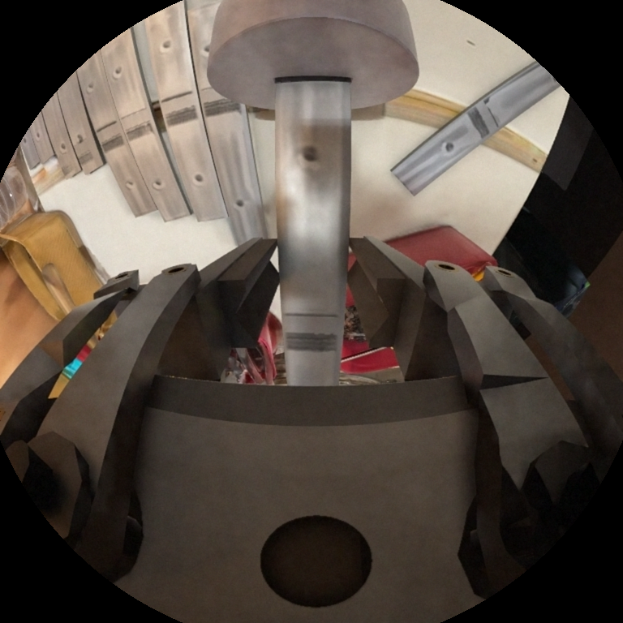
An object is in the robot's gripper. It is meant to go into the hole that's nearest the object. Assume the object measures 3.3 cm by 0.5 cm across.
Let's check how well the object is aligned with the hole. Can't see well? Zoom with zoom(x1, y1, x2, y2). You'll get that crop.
zoom(200, 20, 510, 330)
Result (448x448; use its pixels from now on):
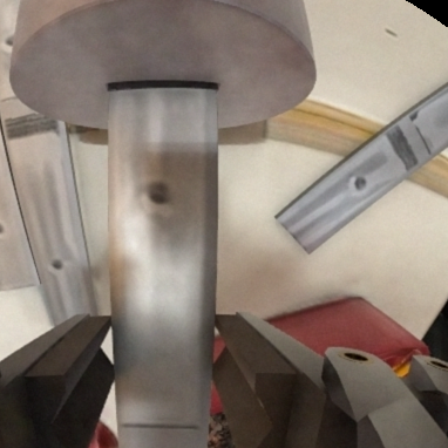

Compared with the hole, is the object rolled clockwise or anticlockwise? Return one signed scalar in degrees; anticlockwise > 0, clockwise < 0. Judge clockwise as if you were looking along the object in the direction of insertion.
3

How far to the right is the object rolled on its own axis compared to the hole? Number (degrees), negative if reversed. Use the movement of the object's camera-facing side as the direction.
-3

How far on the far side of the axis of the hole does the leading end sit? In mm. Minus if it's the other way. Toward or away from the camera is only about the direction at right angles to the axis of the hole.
2.7

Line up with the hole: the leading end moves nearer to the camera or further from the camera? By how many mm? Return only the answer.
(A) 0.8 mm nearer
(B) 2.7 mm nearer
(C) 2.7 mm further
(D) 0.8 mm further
B

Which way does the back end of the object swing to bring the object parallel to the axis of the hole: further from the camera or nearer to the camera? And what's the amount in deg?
0 degrees

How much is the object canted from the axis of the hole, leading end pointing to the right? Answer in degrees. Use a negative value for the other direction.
1
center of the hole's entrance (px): (163, 84)
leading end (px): (162, 91)
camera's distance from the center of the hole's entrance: 12.0 cm
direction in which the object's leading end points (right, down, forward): [0.00, -0.89, -0.46]
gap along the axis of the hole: 1.4 mm
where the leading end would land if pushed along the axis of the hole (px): (162, 88)
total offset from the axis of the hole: 2.7 mm
